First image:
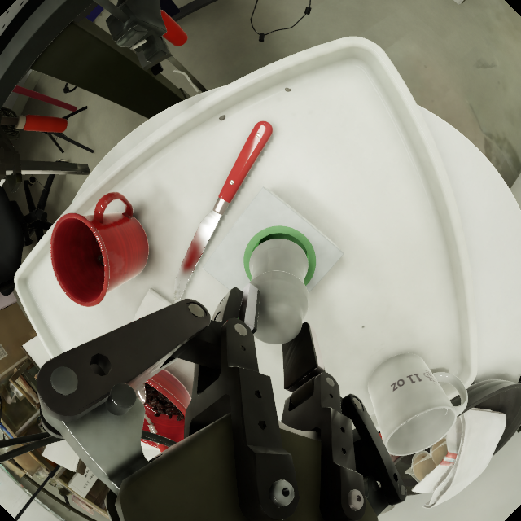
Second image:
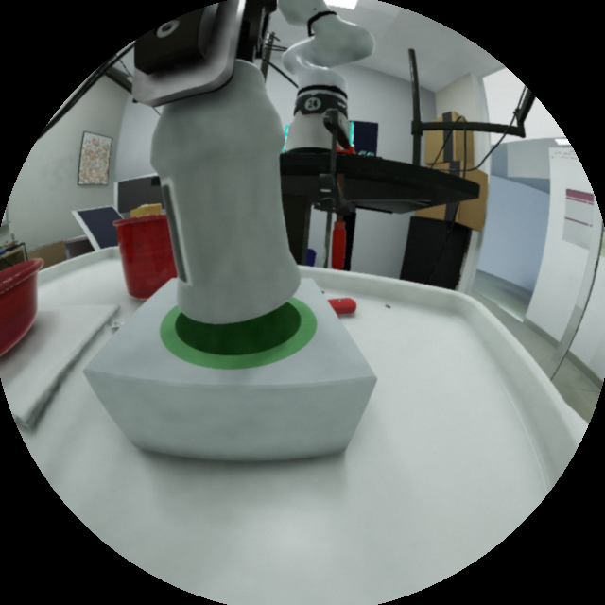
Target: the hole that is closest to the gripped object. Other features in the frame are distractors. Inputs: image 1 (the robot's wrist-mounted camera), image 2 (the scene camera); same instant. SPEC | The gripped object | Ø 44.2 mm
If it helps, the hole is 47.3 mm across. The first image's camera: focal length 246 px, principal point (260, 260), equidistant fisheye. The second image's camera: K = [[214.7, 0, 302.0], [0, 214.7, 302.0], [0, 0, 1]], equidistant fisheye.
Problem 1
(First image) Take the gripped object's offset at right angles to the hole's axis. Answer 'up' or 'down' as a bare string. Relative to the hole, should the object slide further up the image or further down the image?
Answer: down
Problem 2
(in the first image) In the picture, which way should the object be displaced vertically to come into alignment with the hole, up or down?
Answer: Down
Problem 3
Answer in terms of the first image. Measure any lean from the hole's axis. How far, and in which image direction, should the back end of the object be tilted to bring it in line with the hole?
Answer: 2° to the left
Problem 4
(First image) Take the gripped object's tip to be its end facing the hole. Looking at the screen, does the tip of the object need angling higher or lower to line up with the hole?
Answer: Lower
